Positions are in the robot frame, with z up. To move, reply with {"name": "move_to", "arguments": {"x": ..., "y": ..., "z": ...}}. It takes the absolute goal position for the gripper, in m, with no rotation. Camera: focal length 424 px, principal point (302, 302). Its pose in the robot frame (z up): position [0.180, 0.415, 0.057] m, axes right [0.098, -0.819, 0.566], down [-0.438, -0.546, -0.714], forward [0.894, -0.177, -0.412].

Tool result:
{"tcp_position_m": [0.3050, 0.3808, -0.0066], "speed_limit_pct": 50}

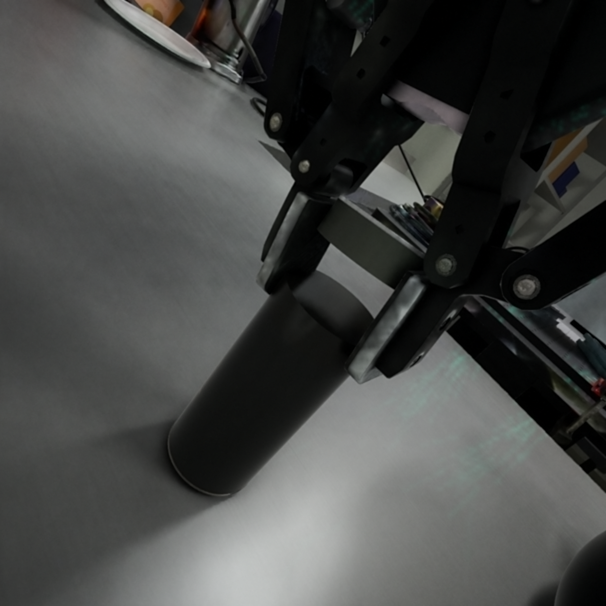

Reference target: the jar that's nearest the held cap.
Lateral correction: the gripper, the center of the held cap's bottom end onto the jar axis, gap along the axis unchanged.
{"name": "move_to", "arguments": {"x": 0.3044, "y": 0.3806, "z": -0.0066}}
